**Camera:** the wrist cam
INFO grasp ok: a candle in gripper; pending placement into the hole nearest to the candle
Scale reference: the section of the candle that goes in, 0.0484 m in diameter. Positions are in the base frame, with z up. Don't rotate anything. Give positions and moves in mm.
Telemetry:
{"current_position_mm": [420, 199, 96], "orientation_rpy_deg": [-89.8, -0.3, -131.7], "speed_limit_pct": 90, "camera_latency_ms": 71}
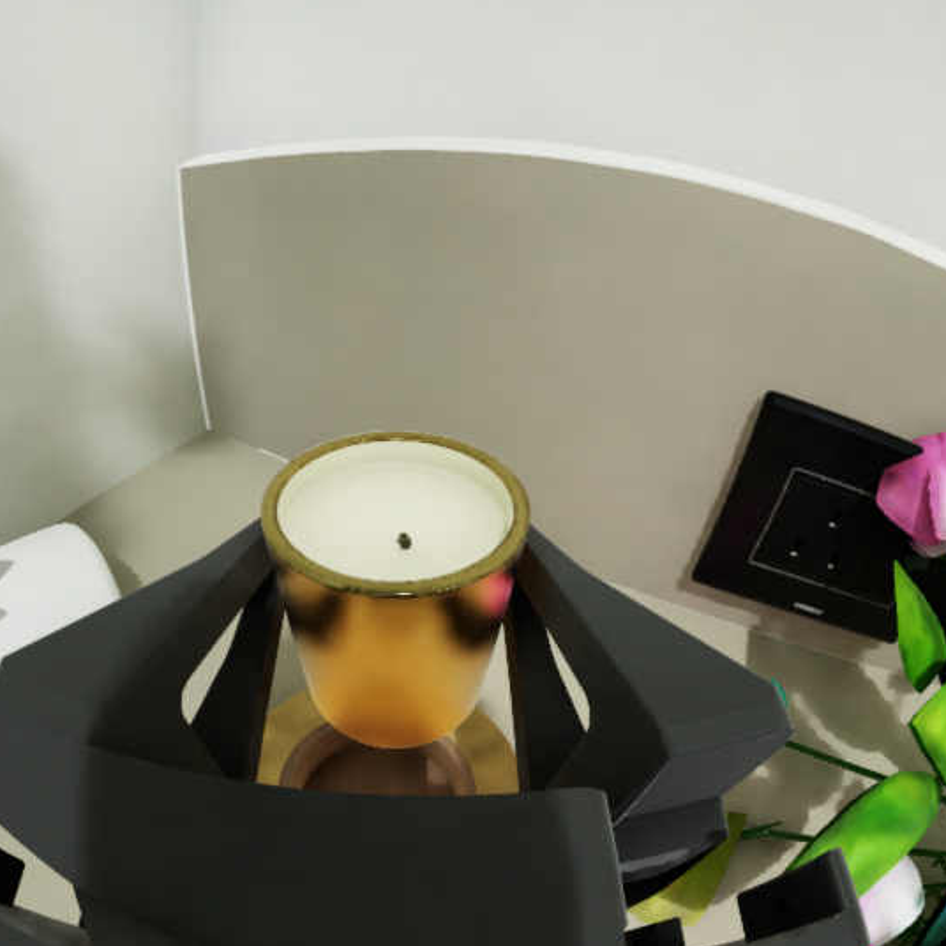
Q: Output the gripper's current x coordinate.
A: 420 mm
